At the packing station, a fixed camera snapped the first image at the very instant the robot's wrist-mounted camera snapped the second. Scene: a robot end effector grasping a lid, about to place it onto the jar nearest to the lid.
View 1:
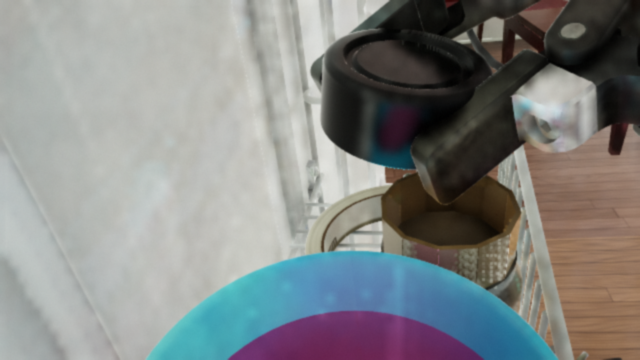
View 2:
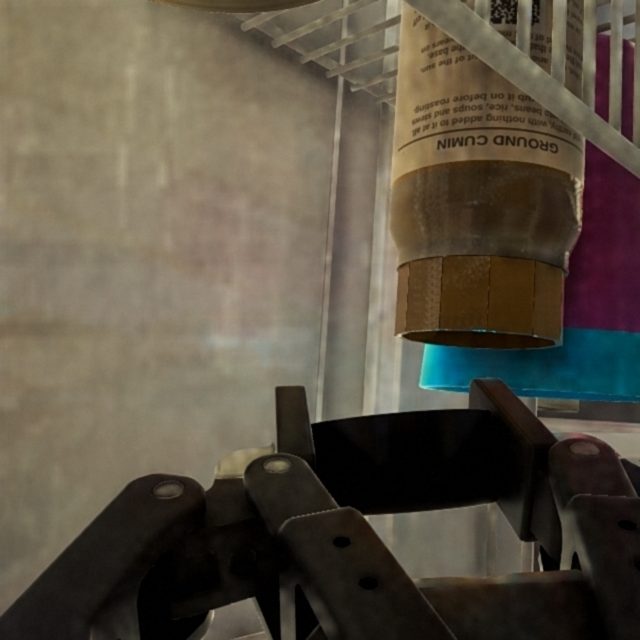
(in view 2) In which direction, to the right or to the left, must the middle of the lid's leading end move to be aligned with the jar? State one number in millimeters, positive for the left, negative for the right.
-18.0

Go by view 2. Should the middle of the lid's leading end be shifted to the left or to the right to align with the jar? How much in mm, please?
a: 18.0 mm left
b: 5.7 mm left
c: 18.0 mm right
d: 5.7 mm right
c

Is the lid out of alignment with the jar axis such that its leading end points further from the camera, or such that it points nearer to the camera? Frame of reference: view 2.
Further

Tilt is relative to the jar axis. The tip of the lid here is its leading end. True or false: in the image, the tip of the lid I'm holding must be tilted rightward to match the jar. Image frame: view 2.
True
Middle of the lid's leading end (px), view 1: [397, 123]
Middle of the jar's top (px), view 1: [448, 204]
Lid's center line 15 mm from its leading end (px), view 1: [406, 74]
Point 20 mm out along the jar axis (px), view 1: [450, 141]
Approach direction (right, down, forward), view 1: [0.12, 0.82, 0.55]
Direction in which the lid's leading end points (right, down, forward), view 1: [-0.05, 0.79, 0.61]
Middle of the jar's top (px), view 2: [477, 341]
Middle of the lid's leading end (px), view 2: [394, 420]
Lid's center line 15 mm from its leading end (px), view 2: [401, 486]
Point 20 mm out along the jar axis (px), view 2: [473, 428]
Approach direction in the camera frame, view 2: [0.08, -0.99, 0.12]
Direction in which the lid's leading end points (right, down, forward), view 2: [-0.08, -0.97, 0.22]
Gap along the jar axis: 19.5 mm
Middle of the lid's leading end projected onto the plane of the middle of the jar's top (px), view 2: [399, 336]
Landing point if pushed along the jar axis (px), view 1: [399, 181]
